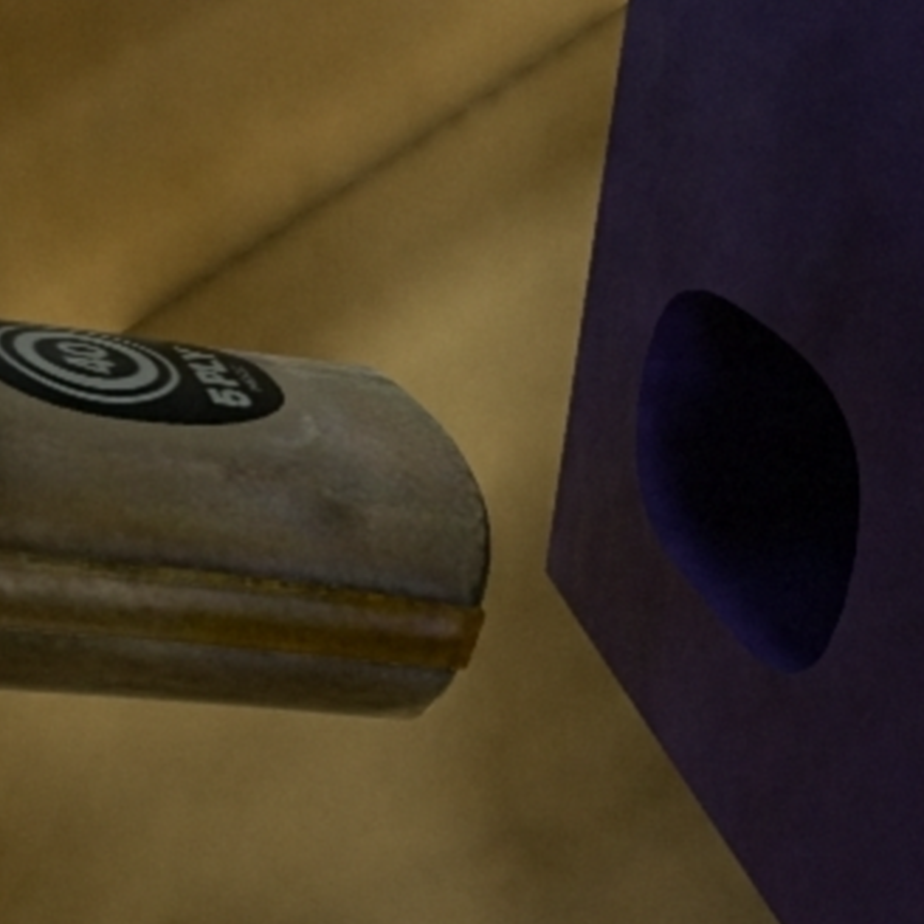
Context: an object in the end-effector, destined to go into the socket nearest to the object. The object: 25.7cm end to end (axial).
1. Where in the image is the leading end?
(388, 532)
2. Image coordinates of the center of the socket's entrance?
(731, 468)
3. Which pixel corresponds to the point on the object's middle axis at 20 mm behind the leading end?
(180, 509)
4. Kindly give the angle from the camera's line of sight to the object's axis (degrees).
59
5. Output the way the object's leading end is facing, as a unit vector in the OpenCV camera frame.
[0.90, 0.18, 0.41]
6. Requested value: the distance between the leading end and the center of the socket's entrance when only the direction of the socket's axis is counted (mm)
32.3
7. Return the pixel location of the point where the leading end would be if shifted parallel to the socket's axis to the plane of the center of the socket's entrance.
(723, 516)
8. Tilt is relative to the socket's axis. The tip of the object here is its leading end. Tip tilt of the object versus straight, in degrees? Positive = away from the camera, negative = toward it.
+16°
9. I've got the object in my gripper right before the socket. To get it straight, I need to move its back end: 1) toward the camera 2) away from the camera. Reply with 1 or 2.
2
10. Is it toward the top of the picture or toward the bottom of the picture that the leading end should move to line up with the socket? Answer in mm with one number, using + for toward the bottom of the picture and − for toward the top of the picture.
-4.2
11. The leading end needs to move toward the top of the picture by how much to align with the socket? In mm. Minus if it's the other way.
4.2
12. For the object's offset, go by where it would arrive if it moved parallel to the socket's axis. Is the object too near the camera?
No
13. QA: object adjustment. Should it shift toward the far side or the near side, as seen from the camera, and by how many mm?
Near side, 2.3 mm
